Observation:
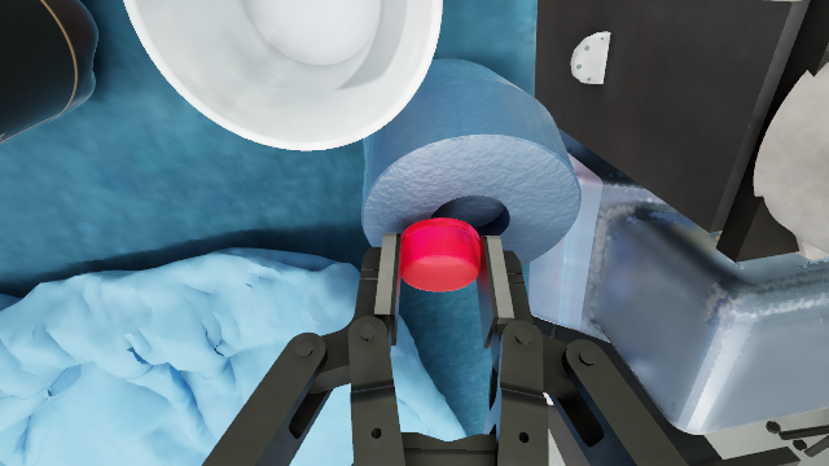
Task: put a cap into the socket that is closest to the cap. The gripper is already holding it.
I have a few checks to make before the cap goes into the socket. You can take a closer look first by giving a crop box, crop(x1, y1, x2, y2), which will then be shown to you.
crop(280, 120, 520, 360)
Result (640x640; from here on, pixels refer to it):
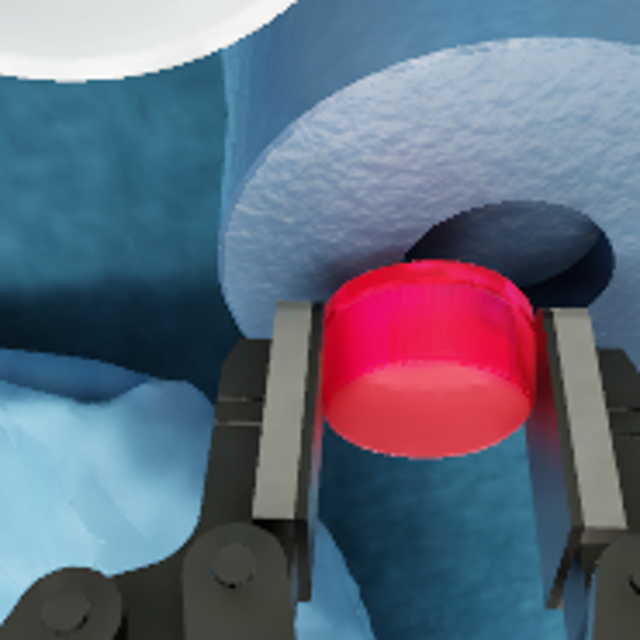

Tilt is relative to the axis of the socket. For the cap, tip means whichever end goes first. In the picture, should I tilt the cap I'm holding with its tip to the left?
Yes

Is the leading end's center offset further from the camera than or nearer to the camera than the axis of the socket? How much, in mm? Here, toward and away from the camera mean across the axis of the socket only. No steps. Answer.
further, 0.4 mm

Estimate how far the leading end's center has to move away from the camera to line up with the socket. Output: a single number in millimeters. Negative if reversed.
-0.4

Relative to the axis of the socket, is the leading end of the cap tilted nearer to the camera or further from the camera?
nearer

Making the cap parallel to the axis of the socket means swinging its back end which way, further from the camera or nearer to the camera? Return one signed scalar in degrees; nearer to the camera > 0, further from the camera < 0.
+4

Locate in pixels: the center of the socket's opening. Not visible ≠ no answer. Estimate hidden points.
(506, 274)

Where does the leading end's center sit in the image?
(427, 320)

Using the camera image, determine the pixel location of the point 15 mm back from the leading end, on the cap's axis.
(428, 408)

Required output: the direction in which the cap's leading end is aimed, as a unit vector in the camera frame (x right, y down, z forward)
[0.03, -0.83, 0.56]

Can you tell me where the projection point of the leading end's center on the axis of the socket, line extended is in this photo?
(511, 309)

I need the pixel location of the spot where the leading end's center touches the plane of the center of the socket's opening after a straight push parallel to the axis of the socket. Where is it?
(424, 285)
